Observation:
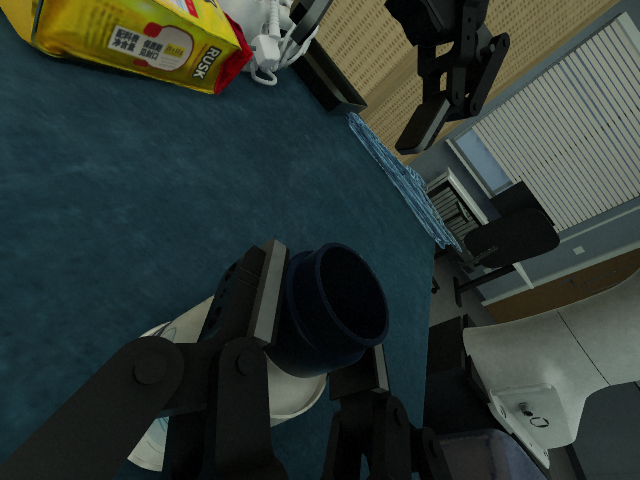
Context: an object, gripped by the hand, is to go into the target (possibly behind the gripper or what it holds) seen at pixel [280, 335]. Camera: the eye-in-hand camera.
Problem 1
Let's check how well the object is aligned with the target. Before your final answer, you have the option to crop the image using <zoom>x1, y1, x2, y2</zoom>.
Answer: <zoom>130, 170, 440, 480</zoom>
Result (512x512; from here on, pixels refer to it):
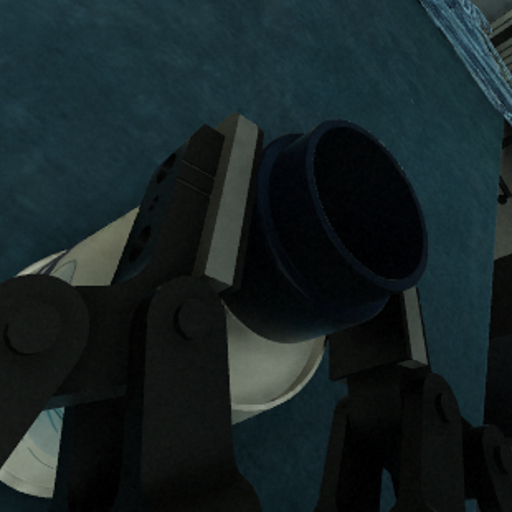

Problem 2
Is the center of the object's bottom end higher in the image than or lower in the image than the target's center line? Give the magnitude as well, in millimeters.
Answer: 2.3 mm higher

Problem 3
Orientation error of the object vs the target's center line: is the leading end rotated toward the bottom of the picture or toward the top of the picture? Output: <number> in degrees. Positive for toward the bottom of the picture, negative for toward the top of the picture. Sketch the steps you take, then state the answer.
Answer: Leading end at [273, 249]
30 mm back along its center line: [369, 199]
If it were straight, that would be at [368, 196]
The difference has a component of 2.5 px toward the bottom of the picture
At about 5.11 px/mm, that's 2.5 / 5.11 = 0.5 mm
Its back end leans asin(0.5 / 30) = 1° that way, so its leading end points toward the top of the picture
Answer: -1

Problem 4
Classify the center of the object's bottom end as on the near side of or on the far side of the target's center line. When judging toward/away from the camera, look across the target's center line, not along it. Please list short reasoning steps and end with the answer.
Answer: Leading end at [273, 249], target at [249, 273]
Gap along the axis ≈ 5.1 mm
Pushed straight in, it lands at [260, 256]
Its miss has a component of 17.6 px to the far side
Scale that way ≈ 3.25 px/mm
Offset = 17.6 / 3.25 = 5.4 mm
Answer: Far side
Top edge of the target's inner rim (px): [203, 174]
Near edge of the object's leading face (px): [206, 284]
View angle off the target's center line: 41°
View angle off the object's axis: 45°
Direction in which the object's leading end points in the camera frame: [-0.68, 0.49, 0.54]
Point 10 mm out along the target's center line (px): [276, 259]
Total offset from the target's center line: 5.9 mm
